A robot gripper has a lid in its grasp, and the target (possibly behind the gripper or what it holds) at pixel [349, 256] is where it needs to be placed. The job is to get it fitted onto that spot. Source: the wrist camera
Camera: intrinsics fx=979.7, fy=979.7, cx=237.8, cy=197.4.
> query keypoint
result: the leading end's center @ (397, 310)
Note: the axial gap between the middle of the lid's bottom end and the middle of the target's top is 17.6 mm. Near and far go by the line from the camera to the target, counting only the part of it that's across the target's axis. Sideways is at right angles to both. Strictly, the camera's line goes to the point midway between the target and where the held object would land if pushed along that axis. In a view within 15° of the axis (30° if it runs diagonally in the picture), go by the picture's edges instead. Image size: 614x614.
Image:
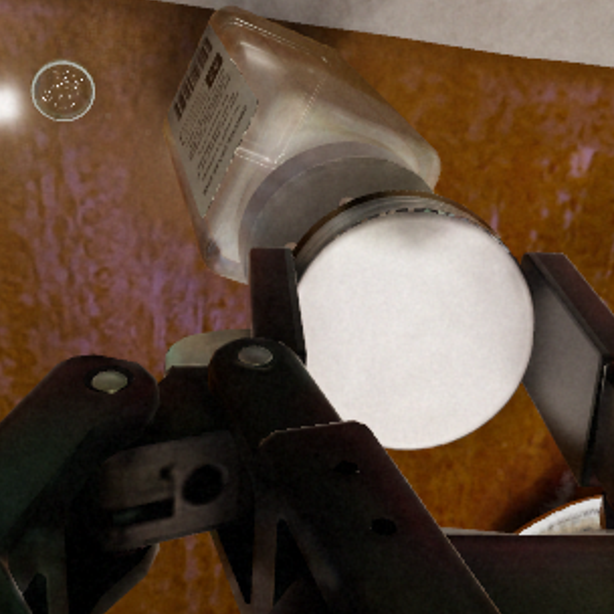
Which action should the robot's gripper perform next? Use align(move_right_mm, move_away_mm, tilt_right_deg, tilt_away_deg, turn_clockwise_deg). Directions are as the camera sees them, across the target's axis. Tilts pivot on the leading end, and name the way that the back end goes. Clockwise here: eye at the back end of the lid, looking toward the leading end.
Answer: align(-2.3, -4.0, 0, 17, 0)
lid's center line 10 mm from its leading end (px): (408, 327)
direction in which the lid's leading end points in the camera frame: [-0.02, -0.17, 0.99]
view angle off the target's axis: 31.8 deg
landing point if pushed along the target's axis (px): (368, 265)
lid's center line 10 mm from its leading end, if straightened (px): (416, 340)
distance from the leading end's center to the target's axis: 4.6 mm
